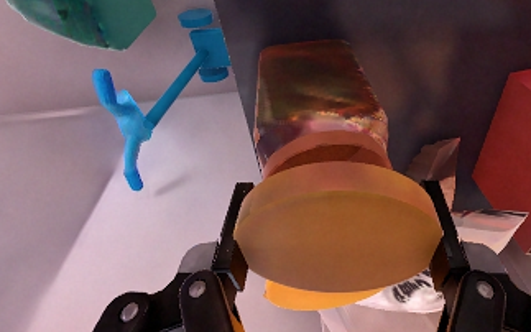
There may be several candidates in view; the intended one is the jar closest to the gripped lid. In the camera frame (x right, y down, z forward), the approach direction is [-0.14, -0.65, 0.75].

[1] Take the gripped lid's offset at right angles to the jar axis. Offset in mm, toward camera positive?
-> 22.6 mm

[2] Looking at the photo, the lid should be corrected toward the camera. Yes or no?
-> No

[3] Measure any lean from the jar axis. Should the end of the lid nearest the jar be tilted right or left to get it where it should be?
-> left

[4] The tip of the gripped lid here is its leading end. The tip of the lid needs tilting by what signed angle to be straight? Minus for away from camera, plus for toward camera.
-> +2°

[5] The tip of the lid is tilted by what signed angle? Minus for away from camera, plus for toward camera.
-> -2°

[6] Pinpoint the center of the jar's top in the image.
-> (329, 189)

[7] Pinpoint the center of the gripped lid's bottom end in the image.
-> (336, 227)

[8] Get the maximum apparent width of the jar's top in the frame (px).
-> 133 px

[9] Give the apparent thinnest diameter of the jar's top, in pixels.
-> 80 px

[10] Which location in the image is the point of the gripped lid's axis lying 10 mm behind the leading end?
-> (337, 251)

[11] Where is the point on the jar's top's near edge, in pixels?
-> (320, 143)

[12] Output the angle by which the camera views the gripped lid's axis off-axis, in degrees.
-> 60°

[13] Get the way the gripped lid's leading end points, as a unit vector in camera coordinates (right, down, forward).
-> [0.01, -0.64, 0.77]

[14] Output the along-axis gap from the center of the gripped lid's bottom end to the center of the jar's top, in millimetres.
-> 35.0 mm

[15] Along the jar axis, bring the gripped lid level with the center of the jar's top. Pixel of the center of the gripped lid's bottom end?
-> (324, 163)

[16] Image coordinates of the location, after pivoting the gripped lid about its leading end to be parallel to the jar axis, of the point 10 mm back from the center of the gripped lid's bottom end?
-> (341, 250)
